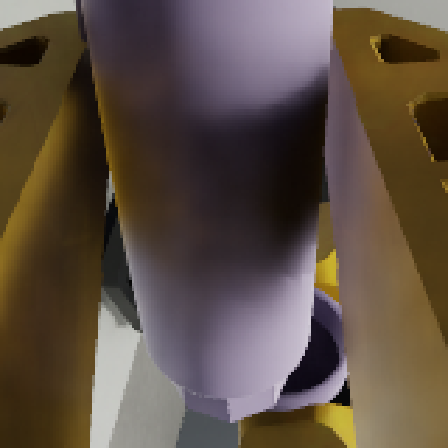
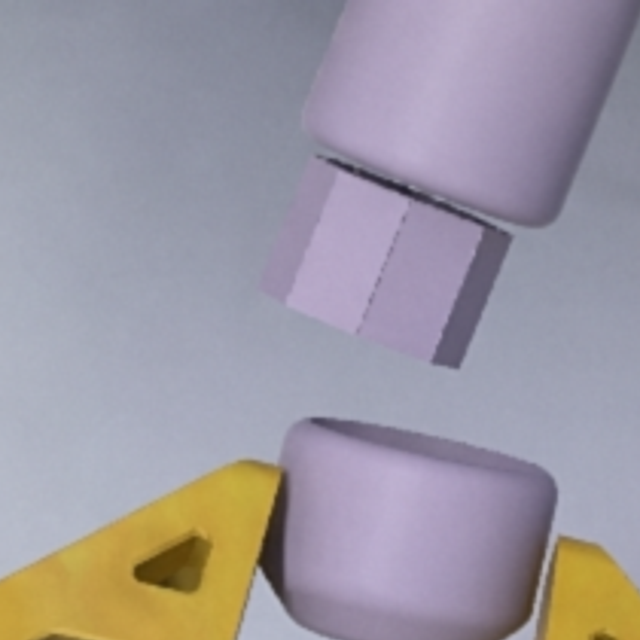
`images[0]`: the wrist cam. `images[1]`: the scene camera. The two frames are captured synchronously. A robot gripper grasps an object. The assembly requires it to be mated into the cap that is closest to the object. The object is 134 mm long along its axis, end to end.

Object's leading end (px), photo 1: [229, 372]
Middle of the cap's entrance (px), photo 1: [284, 340]
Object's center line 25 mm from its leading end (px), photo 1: [224, 293]
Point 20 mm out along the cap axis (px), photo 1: [288, 300]
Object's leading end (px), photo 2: [358, 329]
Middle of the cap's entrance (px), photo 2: [425, 445]
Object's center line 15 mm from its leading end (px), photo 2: [430, 150]
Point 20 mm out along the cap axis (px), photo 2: [481, 190]
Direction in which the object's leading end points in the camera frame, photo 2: [-0.37, 0.92, 0.12]
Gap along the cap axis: 7.0 mm
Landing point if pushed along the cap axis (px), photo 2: [338, 417]
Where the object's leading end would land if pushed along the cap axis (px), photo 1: [230, 383]
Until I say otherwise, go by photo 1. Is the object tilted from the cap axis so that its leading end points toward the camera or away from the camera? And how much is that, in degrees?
10° toward
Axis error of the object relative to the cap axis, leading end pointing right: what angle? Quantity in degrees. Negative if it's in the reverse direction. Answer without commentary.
0
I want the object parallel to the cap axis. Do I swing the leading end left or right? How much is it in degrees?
0°
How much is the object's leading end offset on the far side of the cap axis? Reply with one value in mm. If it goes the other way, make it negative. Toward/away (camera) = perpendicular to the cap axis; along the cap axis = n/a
-7.4
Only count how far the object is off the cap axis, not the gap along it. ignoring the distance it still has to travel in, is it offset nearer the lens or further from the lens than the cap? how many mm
nearer the lens, 7.4 mm
